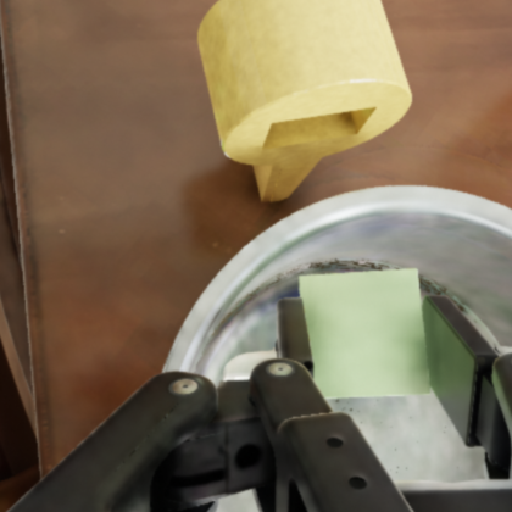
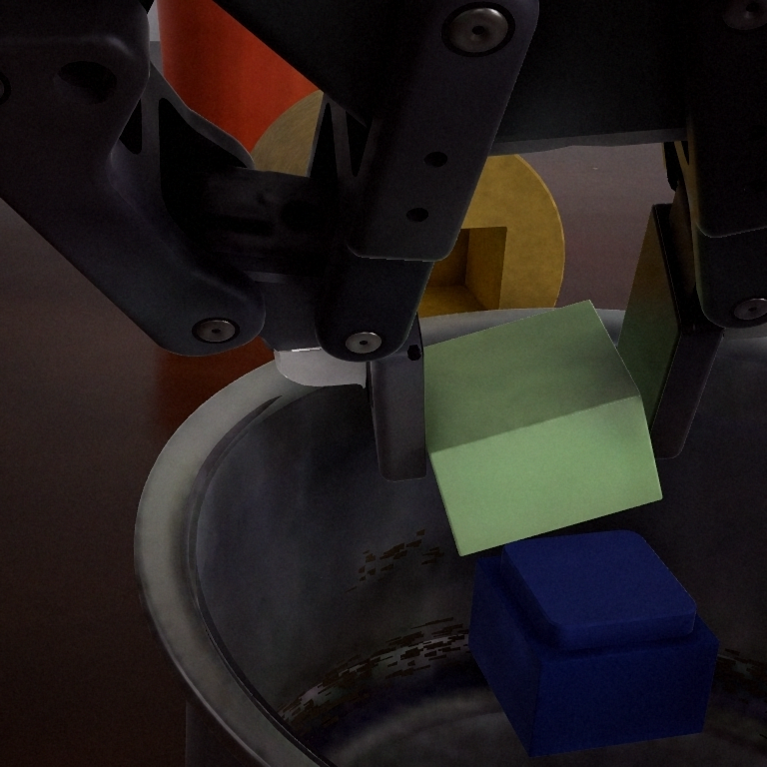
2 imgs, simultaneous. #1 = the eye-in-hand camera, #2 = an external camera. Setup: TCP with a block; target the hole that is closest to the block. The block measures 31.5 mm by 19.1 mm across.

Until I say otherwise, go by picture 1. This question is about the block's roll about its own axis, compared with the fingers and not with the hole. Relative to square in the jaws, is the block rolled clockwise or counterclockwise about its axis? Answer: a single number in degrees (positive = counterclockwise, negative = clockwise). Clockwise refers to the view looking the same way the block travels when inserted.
12
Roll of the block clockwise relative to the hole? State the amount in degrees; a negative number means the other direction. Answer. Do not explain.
-19
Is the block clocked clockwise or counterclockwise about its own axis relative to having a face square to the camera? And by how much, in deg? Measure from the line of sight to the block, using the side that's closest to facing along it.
1° counterclockwise
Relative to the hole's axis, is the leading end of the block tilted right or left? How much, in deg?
11° right
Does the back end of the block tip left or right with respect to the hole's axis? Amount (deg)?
11° left
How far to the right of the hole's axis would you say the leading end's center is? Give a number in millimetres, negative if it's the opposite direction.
0.0
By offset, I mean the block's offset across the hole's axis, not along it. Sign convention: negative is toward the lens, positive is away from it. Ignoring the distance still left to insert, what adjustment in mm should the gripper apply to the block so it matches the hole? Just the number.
2.7
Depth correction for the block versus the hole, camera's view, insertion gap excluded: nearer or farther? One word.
farther
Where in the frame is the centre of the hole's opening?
[317, 129]
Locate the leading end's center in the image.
[358, 276]
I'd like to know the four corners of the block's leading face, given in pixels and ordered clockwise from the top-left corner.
[298, 275], [417, 267], [413, 277], [306, 283]
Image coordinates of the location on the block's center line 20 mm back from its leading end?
[364, 349]
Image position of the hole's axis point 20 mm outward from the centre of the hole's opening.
[334, 190]
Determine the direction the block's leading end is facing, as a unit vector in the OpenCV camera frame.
[-0.04, -0.96, 0.27]
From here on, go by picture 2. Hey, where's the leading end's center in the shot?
[508, 374]
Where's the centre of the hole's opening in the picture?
[423, 279]
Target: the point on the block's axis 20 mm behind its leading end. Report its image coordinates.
[532, 437]
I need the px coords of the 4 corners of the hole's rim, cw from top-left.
[344, 234], [507, 226], [497, 322], [338, 333]
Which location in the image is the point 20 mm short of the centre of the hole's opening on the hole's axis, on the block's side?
[458, 322]
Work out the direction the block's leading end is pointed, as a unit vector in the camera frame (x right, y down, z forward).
[-0.11, -0.48, 0.87]
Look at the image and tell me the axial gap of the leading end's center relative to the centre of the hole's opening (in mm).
46.6
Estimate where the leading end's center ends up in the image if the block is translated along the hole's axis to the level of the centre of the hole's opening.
[419, 268]
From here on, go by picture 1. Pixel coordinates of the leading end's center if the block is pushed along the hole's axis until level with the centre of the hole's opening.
[316, 126]
